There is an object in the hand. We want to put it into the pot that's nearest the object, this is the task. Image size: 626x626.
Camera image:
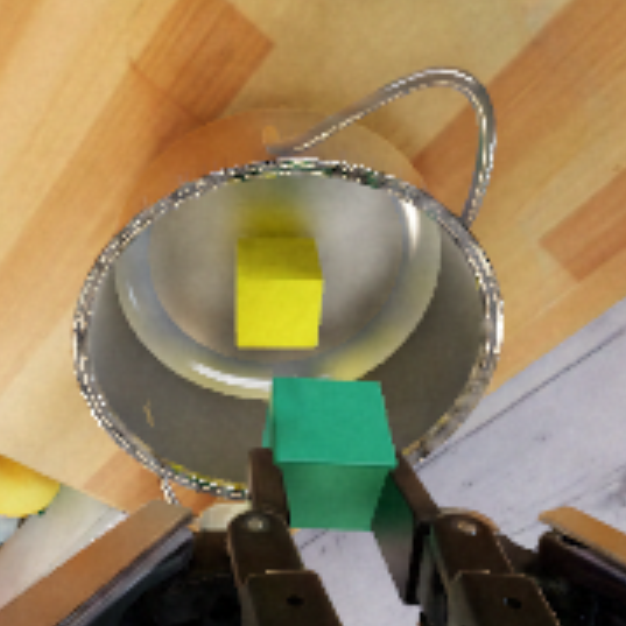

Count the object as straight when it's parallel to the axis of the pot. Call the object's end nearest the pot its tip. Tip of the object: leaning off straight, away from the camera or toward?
Toward

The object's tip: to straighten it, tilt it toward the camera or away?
Away, by 4°.

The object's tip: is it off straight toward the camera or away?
Toward, by 4°.

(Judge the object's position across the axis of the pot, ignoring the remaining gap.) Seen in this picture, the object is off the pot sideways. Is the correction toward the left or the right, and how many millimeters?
Toward the left, 7.7 mm

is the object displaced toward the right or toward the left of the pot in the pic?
toward the right

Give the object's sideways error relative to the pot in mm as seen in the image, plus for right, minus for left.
+7.7 mm
